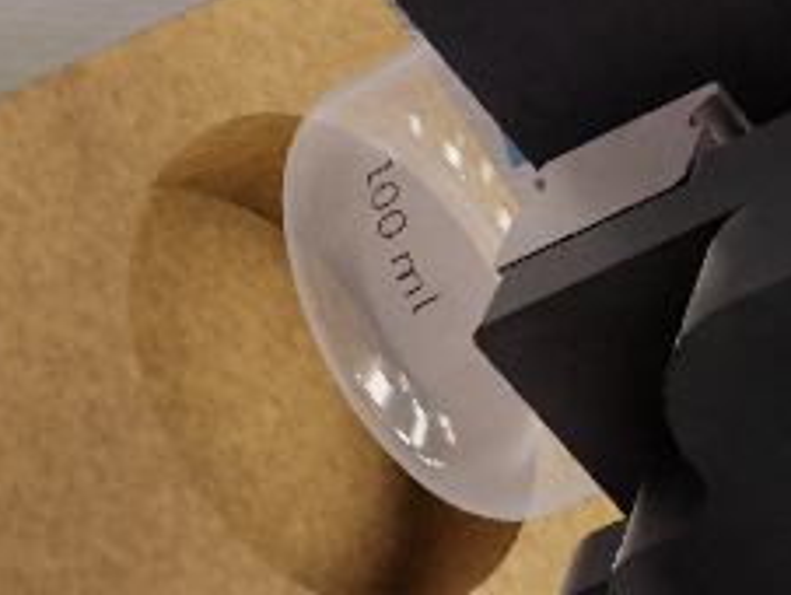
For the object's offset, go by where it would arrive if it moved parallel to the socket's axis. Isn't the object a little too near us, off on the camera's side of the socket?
Yes
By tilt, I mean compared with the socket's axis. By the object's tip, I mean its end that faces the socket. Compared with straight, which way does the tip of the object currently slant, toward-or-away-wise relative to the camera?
Toward the camera
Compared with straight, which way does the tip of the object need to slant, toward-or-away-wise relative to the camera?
Away from the camera
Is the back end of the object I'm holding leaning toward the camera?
No.
